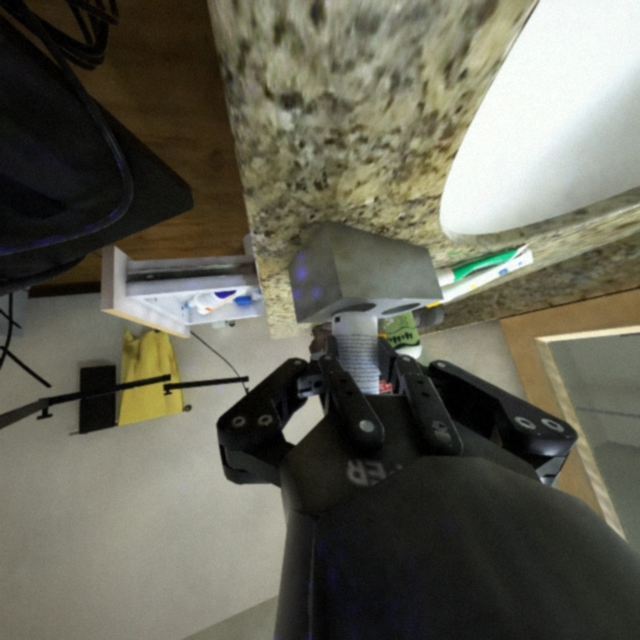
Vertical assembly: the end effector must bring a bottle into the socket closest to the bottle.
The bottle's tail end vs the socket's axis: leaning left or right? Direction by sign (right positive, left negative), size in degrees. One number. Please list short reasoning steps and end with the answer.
Leading end at [354, 315]
30 mm back along its center line: [354, 350]
If it were straight, that would be at [362, 349]
The difference has a component of 7.6 px left
At about 1.22 px/mm, that's 7.6 / 1.22 = 6.2 mm
Its tail end leans asin(6.2 / 30) = 12° that way, so its leading end points right
Answer: -12
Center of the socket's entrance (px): [353, 310]
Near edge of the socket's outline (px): [351, 305]
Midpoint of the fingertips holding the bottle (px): [354, 345]
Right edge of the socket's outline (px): [376, 305]
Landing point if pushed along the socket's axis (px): [353, 310]
